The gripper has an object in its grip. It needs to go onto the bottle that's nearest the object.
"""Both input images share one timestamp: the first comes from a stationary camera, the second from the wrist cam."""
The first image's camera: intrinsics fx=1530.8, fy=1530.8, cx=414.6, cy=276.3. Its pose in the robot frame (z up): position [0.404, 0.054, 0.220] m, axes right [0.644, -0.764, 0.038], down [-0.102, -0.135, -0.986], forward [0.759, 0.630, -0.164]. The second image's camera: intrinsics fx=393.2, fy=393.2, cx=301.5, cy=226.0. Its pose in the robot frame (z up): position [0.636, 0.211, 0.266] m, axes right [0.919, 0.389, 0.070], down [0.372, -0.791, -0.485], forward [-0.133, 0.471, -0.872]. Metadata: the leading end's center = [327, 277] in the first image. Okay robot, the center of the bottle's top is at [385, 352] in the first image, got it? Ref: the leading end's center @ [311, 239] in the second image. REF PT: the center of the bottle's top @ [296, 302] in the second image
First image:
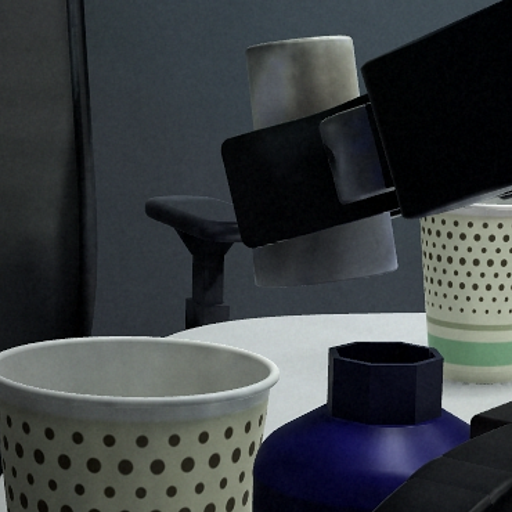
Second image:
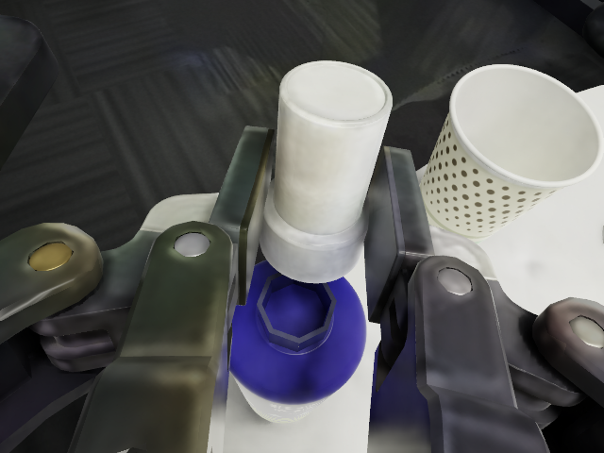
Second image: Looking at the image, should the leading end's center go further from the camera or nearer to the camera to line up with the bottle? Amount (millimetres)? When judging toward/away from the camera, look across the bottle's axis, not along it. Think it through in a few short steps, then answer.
The second image: leading end at [311, 239], bottle at [296, 302]
The first image: leading end at [327, 277], bottle at [385, 352]
Let g be the gap along the axis, d the offset away from the second image's camera, and s the offset to the right in the second image
s ≈ 0.6 mm
In the second image it looks 17.8 mm out along the axis: 0.32 g + 0.95 d - 0.01 s = 17.8
In the first image it looks 14.7 mm out along the axis: 0.98 g + 0.1 d + 0.19 s = 14.7
Solving: g = 13.4 mm, d = 14.2 mm
=> Nearer, 14.2 mm

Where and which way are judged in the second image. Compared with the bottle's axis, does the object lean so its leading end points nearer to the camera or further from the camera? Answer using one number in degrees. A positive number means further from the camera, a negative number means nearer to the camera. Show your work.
If it were straight, the object would be seen about 28° from end-on
It's seen about 37° from end-on
Its rear end leans 37 - 28 = 9° further from the camera, so its leading end points nearer to the camera
=> -9

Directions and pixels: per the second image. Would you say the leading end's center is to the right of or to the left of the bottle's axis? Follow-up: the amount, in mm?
Right, 0.6 mm

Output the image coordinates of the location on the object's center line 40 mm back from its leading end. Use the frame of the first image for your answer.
[302, 77]

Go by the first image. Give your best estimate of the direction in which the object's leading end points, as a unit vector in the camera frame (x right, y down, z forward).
[0.12, 0.99, 0.10]

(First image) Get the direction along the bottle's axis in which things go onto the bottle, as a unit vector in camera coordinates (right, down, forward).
[-0.04, 0.99, 0.16]

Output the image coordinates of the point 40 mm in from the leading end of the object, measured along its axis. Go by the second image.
[332, 120]

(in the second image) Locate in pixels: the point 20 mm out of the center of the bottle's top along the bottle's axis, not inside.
[301, 277]

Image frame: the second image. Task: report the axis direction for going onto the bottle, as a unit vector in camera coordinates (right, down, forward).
[-0.07, 0.49, 0.87]

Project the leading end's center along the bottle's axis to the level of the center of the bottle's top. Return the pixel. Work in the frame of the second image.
[307, 259]

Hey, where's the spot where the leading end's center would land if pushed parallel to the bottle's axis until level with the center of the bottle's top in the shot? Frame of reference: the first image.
[325, 343]
